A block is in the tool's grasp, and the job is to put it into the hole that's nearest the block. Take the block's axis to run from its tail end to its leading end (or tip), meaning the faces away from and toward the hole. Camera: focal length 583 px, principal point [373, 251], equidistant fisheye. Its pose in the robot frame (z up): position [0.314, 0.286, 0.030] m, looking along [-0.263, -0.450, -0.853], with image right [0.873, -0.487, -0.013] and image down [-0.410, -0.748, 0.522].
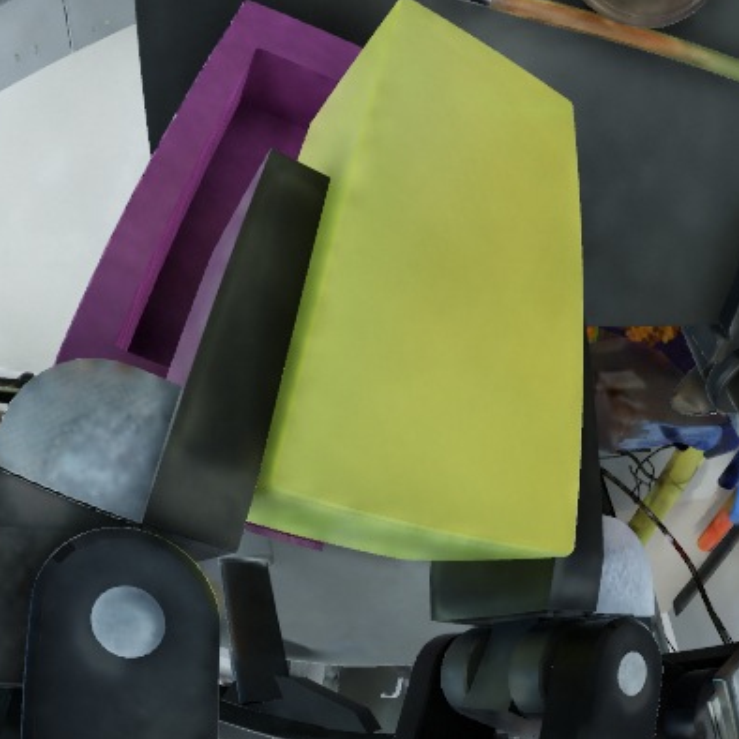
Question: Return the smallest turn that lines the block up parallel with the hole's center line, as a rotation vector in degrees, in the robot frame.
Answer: [0, -6, 5]
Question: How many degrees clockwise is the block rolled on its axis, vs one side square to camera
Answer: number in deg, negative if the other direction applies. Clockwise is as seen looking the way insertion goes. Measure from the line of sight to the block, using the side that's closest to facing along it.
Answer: -36.0
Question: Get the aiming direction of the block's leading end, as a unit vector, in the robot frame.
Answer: [-0.79, -0.43, -0.43]
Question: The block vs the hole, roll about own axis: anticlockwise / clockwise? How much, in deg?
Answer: anticlockwise, 0.7°
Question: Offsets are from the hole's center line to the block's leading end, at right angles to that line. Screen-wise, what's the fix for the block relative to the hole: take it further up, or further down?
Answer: Take it further up on the screen.
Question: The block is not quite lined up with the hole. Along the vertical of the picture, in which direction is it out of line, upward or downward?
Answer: Downward
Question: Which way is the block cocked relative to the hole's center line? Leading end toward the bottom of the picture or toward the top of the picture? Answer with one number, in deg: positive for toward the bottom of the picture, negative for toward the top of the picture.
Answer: 3.6
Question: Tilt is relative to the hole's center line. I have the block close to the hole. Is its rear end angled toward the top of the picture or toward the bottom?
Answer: Top
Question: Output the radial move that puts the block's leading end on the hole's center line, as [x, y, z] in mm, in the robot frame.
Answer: [-1.4, 17.3, -14.8]
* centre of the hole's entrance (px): [277, 205]
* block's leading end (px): [351, 320]
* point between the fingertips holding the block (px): [400, 276]
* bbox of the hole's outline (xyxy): [113, 46, 399, 419]
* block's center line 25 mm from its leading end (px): [457, 242]
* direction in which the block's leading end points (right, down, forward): [-0.48, 0.42, 0.77]
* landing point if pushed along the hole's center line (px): [333, 335]
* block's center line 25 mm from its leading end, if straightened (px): [432, 250]
